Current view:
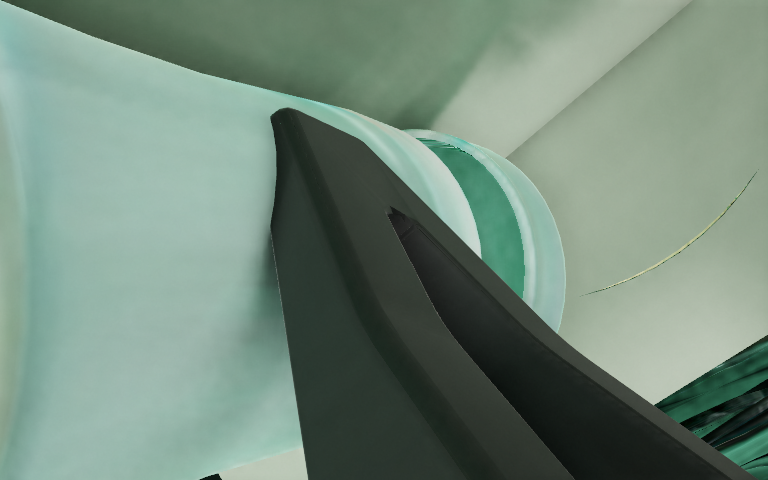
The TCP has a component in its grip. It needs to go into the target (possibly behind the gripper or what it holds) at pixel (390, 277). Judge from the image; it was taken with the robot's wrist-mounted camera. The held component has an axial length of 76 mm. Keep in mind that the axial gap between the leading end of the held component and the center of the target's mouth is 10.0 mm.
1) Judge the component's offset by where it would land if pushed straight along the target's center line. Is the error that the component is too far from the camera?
Yes
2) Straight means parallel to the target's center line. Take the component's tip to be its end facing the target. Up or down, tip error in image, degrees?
Up 7°
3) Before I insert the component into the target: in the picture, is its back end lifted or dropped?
Dropped
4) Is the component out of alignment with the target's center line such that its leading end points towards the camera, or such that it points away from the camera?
Away
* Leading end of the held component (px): [341, 269]
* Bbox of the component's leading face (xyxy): [225, 120, 482, 421]
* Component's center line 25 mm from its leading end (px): [236, 271]
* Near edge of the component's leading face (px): [480, 297]
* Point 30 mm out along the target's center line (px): [262, 249]
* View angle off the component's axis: 32°
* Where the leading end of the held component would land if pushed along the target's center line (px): [378, 277]
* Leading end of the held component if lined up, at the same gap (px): [353, 269]
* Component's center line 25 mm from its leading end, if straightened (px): [222, 243]
